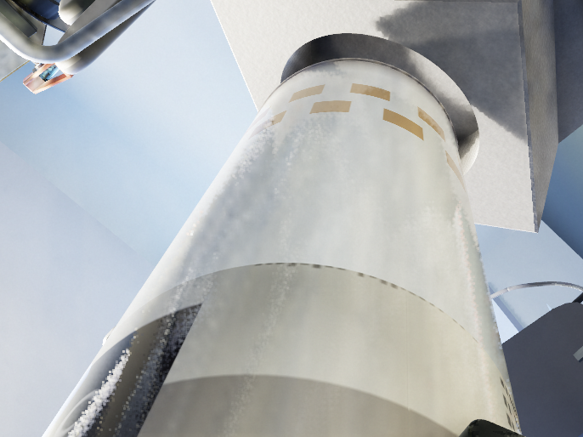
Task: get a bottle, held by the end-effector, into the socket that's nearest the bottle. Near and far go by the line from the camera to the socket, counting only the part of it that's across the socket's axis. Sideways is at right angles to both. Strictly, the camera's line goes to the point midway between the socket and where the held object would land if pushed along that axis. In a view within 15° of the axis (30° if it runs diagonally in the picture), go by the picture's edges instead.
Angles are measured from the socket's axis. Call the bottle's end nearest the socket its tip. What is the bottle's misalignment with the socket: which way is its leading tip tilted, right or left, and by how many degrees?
Left, 7 degrees
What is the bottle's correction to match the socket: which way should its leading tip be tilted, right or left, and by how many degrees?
Right, 7 degrees
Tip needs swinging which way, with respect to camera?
Toward the camera.
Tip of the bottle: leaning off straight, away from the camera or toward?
Away
